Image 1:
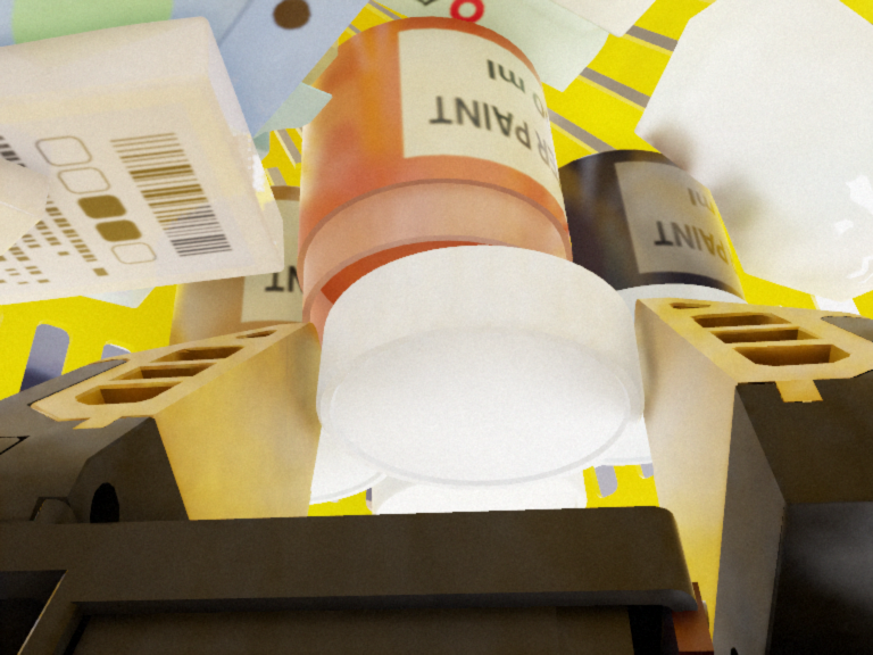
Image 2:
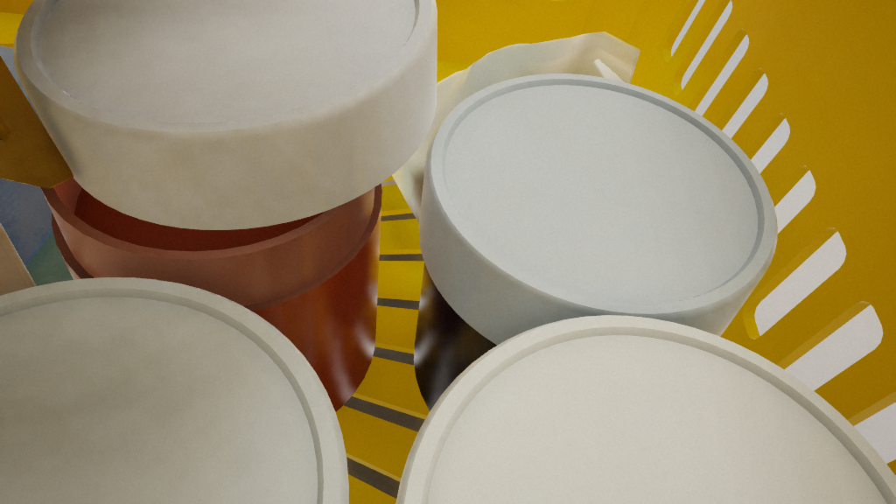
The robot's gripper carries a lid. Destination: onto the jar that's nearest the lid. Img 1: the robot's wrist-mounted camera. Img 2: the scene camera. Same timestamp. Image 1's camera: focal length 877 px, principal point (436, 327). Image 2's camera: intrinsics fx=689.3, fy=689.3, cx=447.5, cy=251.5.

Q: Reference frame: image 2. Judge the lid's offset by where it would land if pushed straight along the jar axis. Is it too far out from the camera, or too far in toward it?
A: Too far out from the camera, 1.6 mm.

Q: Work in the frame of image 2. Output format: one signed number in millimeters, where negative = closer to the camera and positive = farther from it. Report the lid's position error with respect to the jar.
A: 1.6

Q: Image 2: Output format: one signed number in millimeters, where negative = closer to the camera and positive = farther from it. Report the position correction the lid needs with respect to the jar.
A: -1.6

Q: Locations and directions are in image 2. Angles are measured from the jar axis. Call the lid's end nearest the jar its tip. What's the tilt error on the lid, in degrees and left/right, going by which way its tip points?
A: 4.6° right

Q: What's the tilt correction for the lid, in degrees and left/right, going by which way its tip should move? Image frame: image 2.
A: 4.6° left

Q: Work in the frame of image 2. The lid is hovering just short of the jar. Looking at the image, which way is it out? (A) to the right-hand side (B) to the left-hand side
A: A

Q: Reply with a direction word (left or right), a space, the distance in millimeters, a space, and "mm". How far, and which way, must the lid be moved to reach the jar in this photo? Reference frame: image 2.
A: left 6.5 mm
